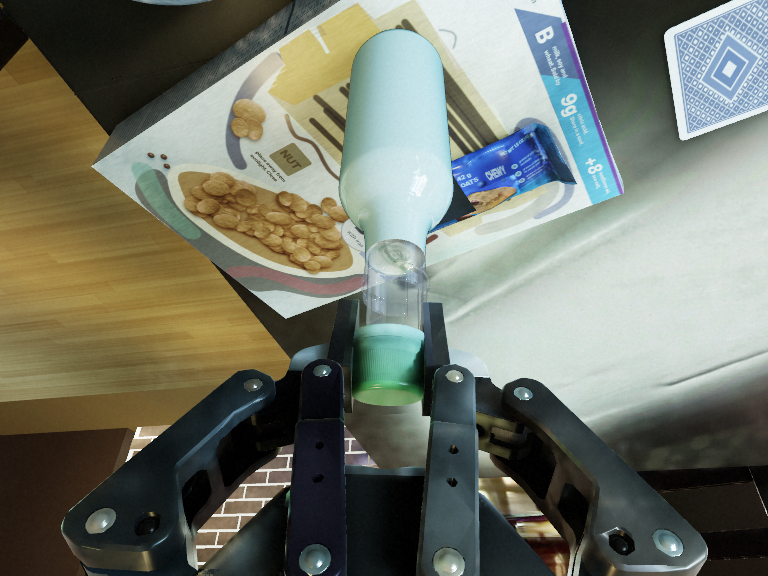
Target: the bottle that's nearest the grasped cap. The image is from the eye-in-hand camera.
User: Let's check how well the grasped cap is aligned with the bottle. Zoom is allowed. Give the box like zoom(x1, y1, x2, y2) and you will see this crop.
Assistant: zoom(320, 290, 440, 410)
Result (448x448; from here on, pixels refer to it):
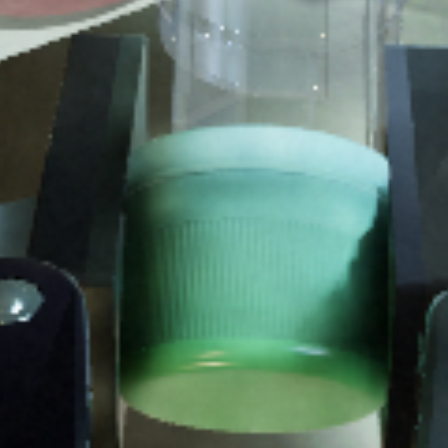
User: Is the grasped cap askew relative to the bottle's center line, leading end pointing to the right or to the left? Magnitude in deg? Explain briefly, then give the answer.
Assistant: Leading end at (258, 177)
20 mm back along its center line: (251, 395)
If it were straight, that would be at (253, 381)
The difference has a component of 1.9 px to the left
At about 11.74 px/mm, that's 1.9 / 11.74 = 0.2 mm
Its tail end leans asin(0.2 / 20) = 1° that way, so its leading end points to the right
Answer: 1 deg right
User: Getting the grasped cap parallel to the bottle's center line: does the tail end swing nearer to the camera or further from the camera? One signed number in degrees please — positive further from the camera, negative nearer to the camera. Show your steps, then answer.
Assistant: If it were straight, the grasped cap would be seen about 59° from end-on
It's seen about 69° from end-on
Its tail end leans 69 - 59 = 10° further from the camera, so its leading end points nearer to the camera
Answer: -10
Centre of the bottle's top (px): (278, 149)
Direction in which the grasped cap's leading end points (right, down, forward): [0.03, -0.89, 0.45]
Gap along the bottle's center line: 2.6 mm
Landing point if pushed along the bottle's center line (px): (258, 153)
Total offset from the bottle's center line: 1.9 mm
